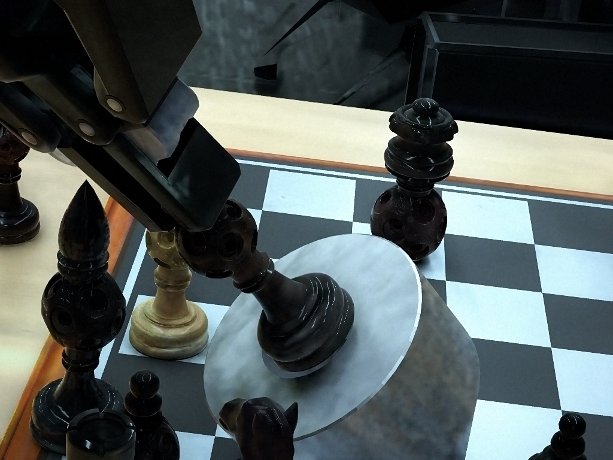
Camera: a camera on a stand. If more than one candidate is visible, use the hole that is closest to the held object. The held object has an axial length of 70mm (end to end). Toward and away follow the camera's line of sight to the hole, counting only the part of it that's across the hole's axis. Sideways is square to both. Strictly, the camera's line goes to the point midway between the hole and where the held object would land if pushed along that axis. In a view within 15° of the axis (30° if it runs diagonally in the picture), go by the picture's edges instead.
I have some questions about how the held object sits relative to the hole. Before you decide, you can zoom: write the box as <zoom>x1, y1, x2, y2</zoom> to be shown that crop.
<zoom>160, 180, 420, 440</zoom>
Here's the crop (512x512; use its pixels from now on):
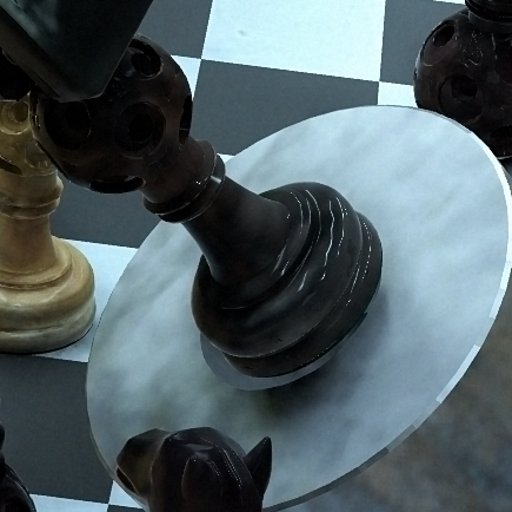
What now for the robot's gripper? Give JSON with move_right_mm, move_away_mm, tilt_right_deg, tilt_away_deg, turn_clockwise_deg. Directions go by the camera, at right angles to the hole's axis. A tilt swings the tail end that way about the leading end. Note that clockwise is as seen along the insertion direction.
{"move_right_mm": -1.8, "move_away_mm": 7.6, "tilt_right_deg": 3, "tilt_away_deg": -5, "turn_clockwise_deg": 0}
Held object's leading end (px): (304,296)
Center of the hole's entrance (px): (290,300)
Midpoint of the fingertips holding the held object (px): (74,46)
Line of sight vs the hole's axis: 49.3 degrees
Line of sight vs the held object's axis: 54.3 degrees
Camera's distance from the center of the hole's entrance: 38.2 cm
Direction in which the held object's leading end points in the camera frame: [0.59, 0.61, 0.54]
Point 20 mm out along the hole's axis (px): (219,221)
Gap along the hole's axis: 5.3 mm
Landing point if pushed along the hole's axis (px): (322,317)
